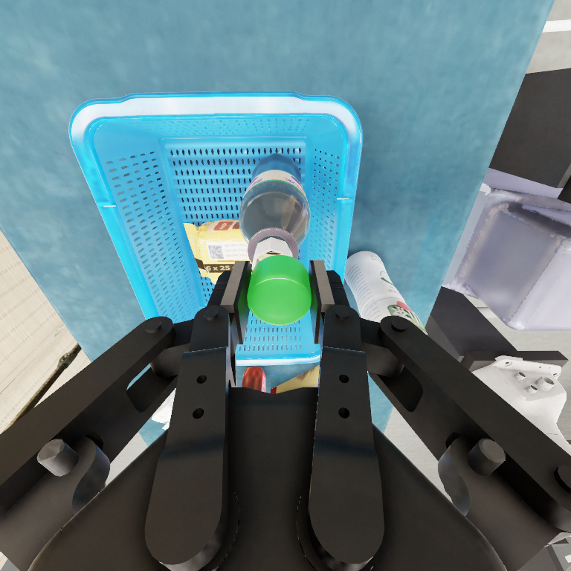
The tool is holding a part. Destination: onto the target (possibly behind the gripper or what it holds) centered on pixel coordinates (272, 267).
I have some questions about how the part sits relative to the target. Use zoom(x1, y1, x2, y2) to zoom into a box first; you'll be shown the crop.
zoom(220, 200, 350, 330)
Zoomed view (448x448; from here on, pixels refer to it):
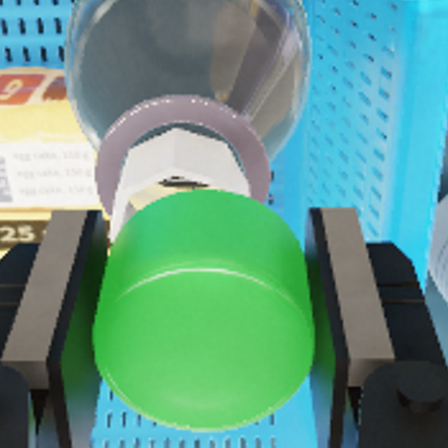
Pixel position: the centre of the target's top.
(180, 232)
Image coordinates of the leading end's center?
(206, 277)
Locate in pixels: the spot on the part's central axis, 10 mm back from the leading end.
(205, 315)
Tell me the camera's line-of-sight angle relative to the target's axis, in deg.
30.8°
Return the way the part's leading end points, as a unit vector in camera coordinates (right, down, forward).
[0.01, -0.57, 0.82]
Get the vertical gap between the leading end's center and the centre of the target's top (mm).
22 mm
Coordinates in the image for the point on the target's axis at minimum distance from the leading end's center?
(176, 304)
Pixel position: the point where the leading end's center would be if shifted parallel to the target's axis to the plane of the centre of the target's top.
(207, 207)
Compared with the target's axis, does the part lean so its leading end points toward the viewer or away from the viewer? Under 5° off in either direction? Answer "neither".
neither
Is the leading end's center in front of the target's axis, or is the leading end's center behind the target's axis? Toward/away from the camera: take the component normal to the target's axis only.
In front
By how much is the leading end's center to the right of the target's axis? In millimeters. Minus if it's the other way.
+5
